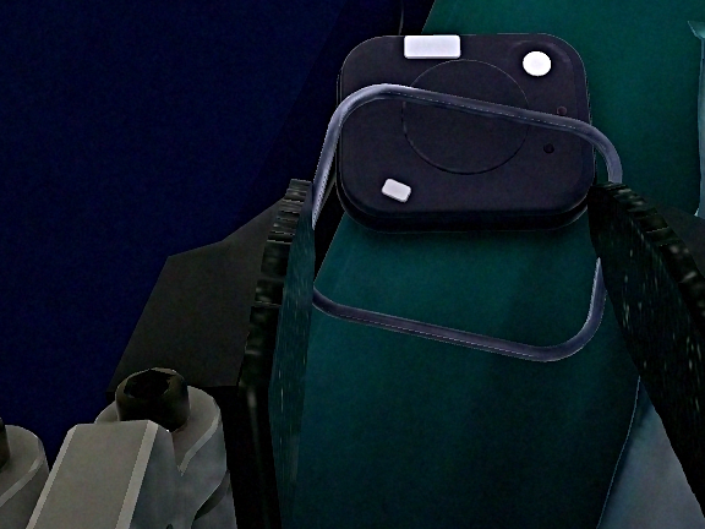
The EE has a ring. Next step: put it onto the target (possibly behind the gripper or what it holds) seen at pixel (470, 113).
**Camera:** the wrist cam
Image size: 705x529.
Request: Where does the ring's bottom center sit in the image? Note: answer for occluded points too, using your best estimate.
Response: x=460, y=218

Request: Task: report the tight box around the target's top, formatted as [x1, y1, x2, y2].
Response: [350, 31, 591, 201]

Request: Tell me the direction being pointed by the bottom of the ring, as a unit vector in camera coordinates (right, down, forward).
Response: [0.01, 0.36, 0.93]

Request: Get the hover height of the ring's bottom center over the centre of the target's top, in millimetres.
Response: 8.3

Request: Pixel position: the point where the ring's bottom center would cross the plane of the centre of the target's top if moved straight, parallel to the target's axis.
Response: x=457, y=238

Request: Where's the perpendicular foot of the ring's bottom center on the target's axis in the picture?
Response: x=473, y=87

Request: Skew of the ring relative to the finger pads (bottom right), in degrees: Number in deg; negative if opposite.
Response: -0.1

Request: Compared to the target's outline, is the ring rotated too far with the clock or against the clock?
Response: with

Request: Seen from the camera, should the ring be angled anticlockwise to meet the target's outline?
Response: Yes

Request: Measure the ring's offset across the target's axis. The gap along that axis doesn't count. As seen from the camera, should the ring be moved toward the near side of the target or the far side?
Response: far

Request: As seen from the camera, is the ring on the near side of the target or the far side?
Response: near

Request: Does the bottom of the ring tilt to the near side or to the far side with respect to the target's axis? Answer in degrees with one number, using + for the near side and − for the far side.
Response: -1.4
